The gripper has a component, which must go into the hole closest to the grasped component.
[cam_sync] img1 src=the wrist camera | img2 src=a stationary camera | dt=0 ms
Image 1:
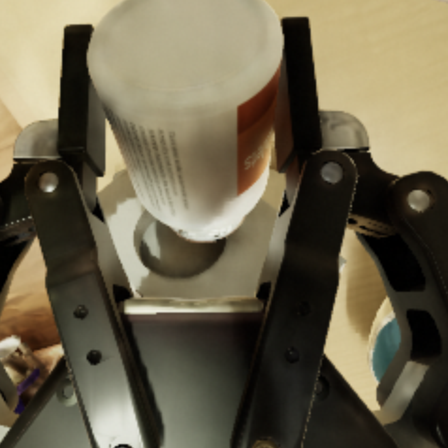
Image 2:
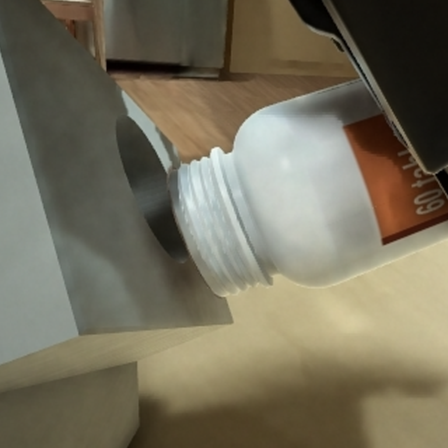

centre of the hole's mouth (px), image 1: [179, 233]
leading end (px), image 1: [204, 204]
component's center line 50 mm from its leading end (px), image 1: [194, 127]
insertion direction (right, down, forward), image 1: [0.11, 0.56, 0.82]
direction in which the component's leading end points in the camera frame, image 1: [0.11, 0.55, 0.83]
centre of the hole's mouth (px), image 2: [156, 189]
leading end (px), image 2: [198, 233]
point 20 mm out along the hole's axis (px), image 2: [232, 166]
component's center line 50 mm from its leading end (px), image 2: [377, 170]
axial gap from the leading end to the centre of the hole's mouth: 6.6 mm
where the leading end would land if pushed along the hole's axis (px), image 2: [172, 242]
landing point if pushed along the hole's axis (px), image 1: [205, 212]

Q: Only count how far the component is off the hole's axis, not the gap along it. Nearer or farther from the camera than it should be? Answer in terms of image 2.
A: nearer

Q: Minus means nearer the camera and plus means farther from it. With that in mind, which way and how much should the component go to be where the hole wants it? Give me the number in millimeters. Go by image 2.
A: +5.3 mm

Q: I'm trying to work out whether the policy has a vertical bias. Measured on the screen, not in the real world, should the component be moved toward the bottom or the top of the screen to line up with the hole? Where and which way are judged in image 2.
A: Top

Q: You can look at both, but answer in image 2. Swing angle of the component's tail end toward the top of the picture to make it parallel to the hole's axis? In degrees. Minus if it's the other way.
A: -0.9

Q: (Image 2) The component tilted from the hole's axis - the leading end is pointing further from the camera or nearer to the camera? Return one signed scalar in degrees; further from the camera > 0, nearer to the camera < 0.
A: +0.7

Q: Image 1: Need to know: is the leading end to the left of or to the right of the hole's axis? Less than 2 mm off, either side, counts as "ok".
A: right

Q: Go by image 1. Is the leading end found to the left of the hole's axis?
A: no
